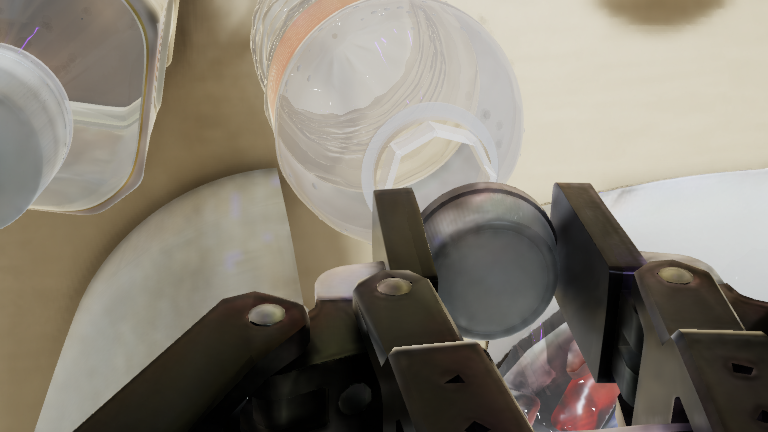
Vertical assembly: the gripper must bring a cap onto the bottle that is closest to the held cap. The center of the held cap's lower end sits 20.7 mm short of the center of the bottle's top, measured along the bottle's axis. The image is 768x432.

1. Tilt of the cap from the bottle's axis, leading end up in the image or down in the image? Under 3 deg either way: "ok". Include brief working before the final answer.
Leading end at (480, 253)
10 mm back along its center line: (490, 278)
If it were straight, that would be at (495, 274)
The difference has a component of 3.6 px down in the image
At about 5.0 px/mm, that's 3.6 / 5.0 = 0.7 mm
Its back end leans asin(0.7 / 10) = 4° that way, so its leading end points up in the image
=> Up

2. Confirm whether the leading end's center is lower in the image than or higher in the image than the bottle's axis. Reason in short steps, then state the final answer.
Leading end at (480, 253), bottle at (440, 185)
Gap along the axis ≈ 20.7 mm
Pushed straight on, it lands at (454, 216)
Its miss has a component of 31.4 px down in the image
Scale that way ≈ 4.44 px/mm
Offset = 31.4 / 4.44 = 7.1 mm
=> Lower

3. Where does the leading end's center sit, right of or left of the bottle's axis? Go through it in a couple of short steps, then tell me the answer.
Leading end at (480, 253), bottle at (440, 185)
Gap along the axis ≈ 20.7 mm
Pushed straight on, it lands at (454, 216)
Its miss has a component of 14.6 px right
Scale that way ≈ 4.59 px/mm
Offset = 14.6 / 4.59 = 3.2 mm
=> Right

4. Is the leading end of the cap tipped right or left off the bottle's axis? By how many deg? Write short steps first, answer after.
Leading end at (480, 253)
10 mm back along its center line: (490, 278)
If it were straight, that would be at (495, 274)
The difference has a component of 4.8 px left
At about 5.3 px/mm, that's 4.8 / 5.3 = 0.9 mm
Its back end leans asin(0.9 / 10) = 5° that way, so its leading end points right
=> Right, 5 deg
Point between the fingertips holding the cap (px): (477, 232)
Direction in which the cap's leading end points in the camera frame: [-0.08, -0.42, 0.91]
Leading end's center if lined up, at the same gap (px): (465, 220)
